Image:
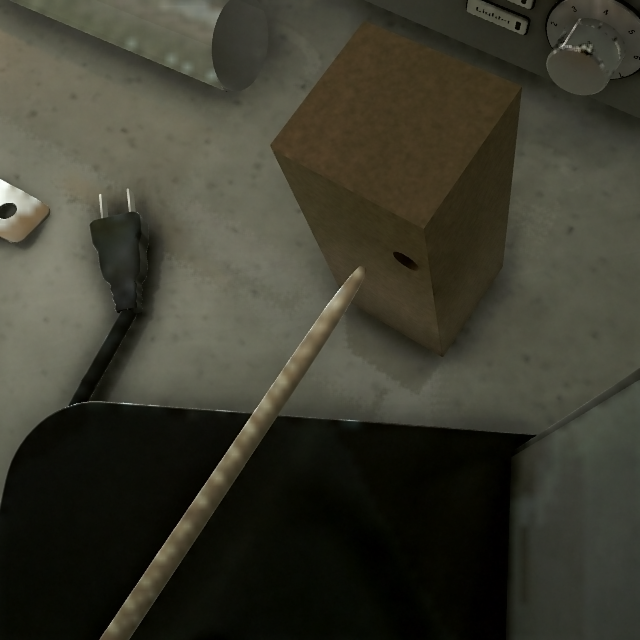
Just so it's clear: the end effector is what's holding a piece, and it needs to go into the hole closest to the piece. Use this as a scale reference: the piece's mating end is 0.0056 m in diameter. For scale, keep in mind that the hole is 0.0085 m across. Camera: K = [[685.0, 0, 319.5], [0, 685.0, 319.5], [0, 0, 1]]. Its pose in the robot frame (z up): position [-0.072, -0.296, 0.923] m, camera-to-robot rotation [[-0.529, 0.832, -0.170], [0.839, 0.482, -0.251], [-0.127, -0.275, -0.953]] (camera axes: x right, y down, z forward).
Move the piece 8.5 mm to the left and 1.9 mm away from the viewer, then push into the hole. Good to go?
No. That move goes the wrong way. Move the piece 8.5 mm to the right and 1.9 mm away from the viewer. Then push it straight in.

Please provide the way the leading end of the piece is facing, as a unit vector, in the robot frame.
[-1.00, 0.02, -0.01]

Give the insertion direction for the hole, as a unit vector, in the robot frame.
[-1.00, 0.05, 0.00]

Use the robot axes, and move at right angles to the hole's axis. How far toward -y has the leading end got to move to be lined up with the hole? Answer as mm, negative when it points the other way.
-7.8
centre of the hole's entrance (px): (405, 261)
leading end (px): (364, 267)
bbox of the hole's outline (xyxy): [392, 251, 419, 270]
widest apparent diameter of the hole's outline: 31 px
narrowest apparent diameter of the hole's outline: 9 px
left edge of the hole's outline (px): (393, 252)
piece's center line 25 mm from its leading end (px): (313, 342)
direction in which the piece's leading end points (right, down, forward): [0.55, -0.82, 0.18]
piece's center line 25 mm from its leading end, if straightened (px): (311, 341)
